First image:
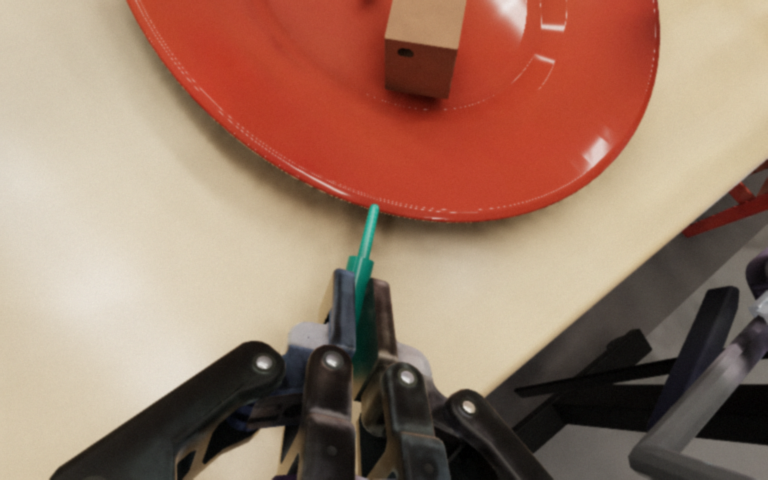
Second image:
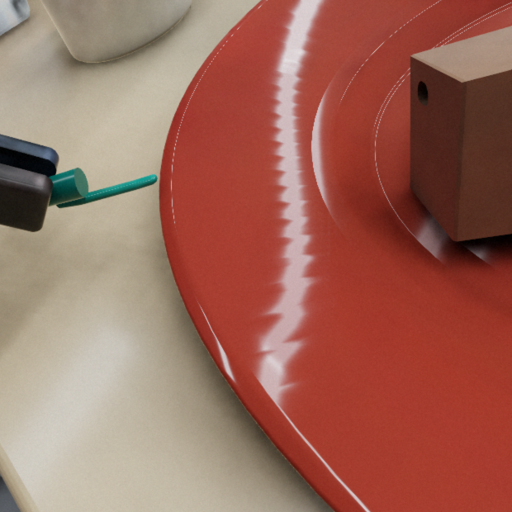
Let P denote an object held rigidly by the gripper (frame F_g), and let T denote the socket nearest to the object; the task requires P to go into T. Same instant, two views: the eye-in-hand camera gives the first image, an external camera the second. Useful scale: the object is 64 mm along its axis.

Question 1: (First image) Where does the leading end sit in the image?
(375, 204)

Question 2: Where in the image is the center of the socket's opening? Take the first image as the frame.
(405, 52)

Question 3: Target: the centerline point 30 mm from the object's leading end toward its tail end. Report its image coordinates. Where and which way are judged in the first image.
(357, 282)

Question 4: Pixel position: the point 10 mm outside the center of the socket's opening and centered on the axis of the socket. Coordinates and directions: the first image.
(401, 73)

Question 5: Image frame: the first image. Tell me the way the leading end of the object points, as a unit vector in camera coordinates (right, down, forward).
[0.21, -0.94, 0.26]

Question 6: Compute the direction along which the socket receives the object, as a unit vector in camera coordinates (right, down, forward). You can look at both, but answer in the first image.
[0.18, -0.93, 0.30]

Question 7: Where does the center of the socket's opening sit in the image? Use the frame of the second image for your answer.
(422, 93)

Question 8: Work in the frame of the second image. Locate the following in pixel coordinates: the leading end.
(156, 178)

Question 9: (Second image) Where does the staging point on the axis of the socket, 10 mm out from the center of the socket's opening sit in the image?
(372, 106)

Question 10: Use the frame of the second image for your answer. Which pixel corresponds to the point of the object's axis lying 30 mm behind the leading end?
(68, 202)

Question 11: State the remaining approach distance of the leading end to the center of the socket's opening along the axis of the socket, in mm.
64.5 mm

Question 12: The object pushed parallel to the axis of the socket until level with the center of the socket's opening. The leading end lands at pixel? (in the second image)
(422, 113)

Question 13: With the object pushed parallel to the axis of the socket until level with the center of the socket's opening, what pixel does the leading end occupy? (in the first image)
(405, 60)

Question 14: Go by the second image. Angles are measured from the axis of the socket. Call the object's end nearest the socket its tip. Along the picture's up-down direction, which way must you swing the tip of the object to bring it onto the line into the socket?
Downward

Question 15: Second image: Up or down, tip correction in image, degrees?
Down 2°

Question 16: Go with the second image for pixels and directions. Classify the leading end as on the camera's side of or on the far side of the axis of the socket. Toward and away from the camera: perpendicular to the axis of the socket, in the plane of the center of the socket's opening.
Far side

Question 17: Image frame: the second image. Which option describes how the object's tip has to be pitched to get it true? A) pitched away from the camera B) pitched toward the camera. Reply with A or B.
A

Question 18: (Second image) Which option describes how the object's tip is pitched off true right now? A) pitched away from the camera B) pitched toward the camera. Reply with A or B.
B

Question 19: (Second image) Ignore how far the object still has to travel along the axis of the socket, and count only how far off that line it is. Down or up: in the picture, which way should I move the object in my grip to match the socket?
up

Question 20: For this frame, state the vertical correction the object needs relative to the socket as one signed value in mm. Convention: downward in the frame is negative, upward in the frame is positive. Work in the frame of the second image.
+4.6 mm
